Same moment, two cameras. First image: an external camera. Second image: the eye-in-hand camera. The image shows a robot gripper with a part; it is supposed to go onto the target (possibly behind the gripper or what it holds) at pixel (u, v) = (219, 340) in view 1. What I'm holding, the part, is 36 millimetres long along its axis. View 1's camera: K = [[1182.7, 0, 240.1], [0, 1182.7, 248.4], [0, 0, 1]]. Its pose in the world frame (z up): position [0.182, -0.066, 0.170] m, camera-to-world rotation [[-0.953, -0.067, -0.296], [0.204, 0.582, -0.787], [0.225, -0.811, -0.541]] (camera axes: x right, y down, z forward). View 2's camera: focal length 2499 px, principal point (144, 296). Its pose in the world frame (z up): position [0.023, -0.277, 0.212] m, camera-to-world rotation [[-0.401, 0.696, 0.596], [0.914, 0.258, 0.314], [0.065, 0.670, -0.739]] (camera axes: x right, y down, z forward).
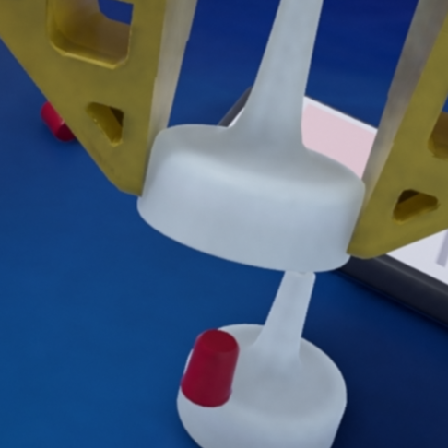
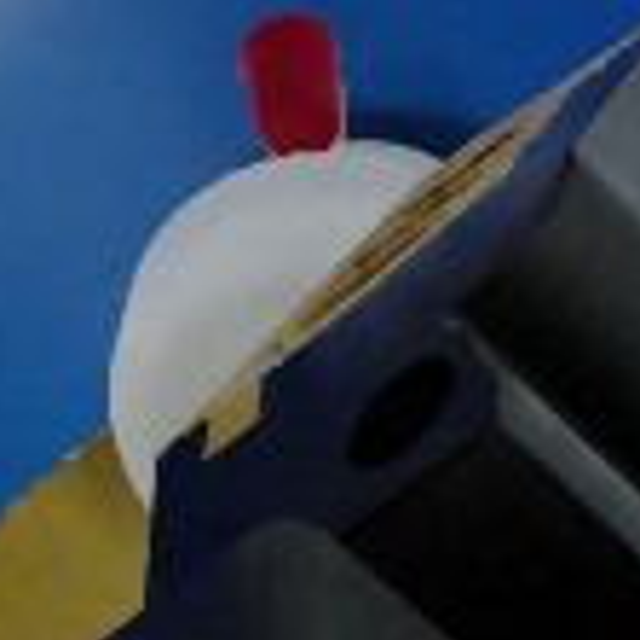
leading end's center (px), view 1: (243, 229)
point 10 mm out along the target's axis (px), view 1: (233, 290)
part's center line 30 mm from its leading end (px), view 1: (294, 29)
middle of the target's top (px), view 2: (303, 134)
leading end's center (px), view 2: (342, 342)
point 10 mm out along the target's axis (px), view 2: (318, 215)
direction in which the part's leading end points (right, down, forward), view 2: [0.14, -0.53, 0.84]
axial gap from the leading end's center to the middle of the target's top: 22.2 mm
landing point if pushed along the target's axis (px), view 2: (308, 151)
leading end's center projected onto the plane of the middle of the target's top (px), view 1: (211, 345)
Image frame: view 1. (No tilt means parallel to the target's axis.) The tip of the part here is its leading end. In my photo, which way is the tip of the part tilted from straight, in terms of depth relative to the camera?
Toward the camera
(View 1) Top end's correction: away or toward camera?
toward
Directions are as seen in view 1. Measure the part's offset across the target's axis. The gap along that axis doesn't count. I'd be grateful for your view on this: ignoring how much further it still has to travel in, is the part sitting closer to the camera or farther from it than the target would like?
closer
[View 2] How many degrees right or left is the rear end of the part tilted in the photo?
10° left.
